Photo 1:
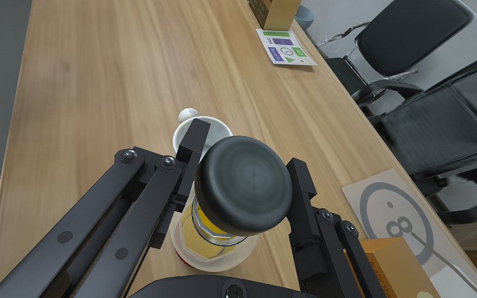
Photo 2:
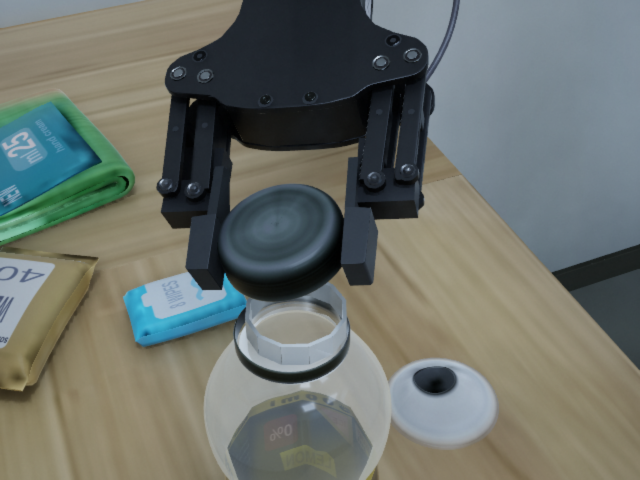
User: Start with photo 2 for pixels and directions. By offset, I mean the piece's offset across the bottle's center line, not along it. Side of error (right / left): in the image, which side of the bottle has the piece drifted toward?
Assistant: Left
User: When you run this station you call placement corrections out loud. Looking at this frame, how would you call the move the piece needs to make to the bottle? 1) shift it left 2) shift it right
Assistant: 2
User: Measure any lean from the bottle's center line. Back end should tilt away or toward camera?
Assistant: away
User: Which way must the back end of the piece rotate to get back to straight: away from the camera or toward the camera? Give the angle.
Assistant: Away from the camera, 5.2°
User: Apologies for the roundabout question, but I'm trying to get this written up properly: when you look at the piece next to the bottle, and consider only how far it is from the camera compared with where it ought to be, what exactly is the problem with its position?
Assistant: It's too close to the camera
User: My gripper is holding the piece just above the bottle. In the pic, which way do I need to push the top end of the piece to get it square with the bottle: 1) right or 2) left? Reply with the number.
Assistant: 1
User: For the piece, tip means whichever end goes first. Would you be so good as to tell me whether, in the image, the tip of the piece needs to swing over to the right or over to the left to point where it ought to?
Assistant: It needs to swing 12.8° over to the left.
